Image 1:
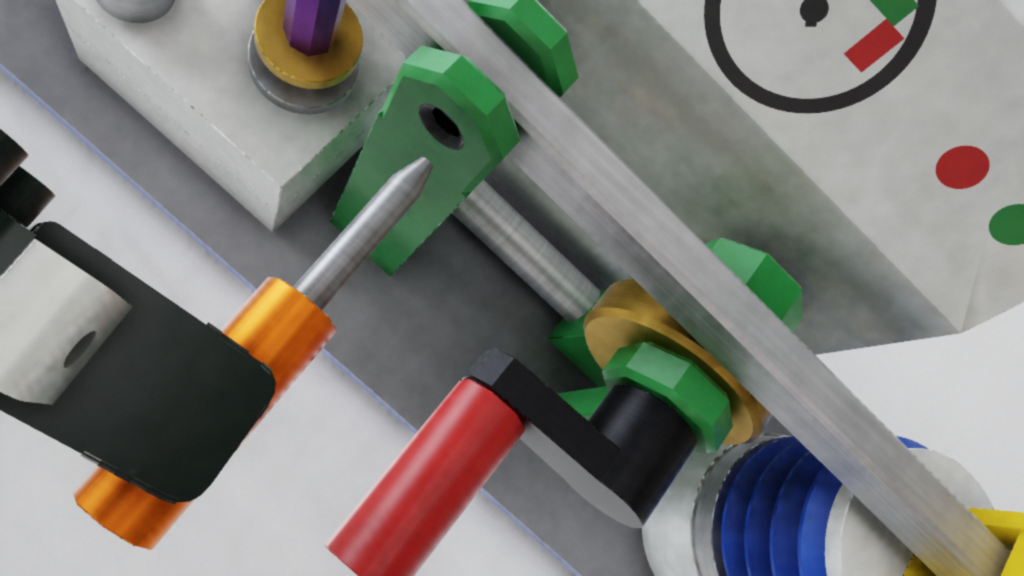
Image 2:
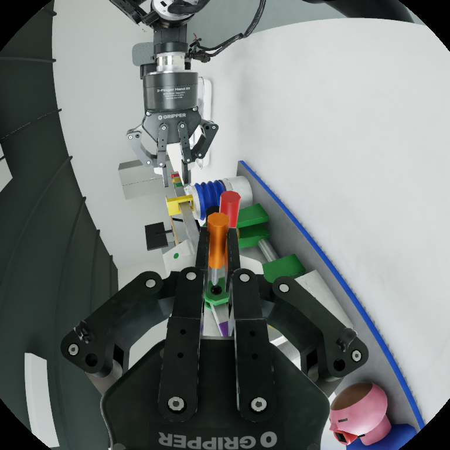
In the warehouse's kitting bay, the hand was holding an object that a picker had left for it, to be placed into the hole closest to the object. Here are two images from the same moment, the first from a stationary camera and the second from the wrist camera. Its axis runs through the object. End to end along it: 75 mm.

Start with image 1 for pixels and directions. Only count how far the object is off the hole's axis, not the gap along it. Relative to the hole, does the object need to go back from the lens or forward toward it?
Back from the lens, 1.0 mm.
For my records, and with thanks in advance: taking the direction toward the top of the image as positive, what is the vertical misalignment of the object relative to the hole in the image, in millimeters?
-2.6 mm
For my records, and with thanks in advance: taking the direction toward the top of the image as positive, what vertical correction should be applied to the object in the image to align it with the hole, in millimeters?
+2.6 mm
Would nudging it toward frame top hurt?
No
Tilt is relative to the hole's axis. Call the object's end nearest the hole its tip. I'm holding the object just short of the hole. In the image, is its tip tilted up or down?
Up
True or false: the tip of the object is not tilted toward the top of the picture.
False
